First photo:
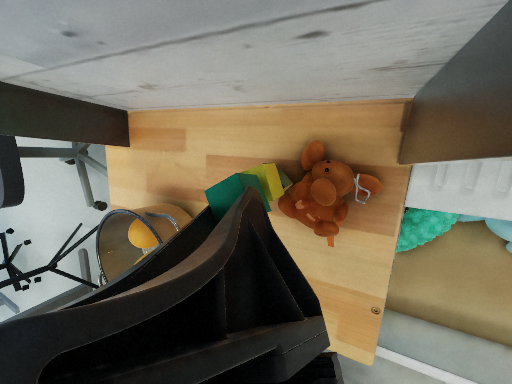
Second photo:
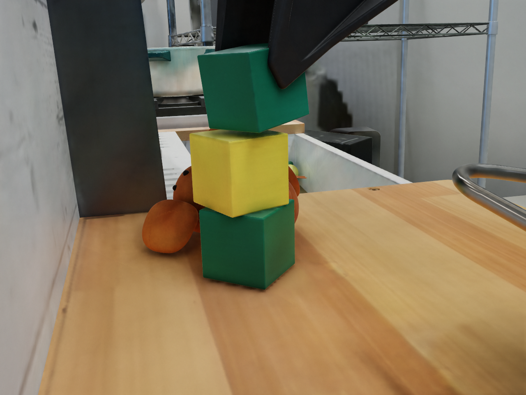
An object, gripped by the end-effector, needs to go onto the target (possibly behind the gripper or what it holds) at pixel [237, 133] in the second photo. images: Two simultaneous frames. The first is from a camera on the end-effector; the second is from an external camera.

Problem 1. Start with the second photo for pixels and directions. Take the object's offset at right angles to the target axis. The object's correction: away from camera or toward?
Toward the camera.
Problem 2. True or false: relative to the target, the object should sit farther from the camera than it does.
False
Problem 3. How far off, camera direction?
2.3 mm too far from the camera.
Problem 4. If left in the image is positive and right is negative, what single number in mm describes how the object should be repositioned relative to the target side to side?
+8.7 mm
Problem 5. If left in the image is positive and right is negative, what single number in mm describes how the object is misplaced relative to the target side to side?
-8.7 mm
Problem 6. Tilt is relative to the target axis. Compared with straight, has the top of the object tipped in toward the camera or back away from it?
It has tipped 4 degrees in toward the camera.
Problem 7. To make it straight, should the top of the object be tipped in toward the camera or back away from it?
It should be tipped 4 degrees back away from the camera.
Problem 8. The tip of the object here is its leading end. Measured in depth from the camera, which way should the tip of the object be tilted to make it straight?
Toward the camera
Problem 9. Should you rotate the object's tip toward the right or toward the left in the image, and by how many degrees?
Toward the left, 6°
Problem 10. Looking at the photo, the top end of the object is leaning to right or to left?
left
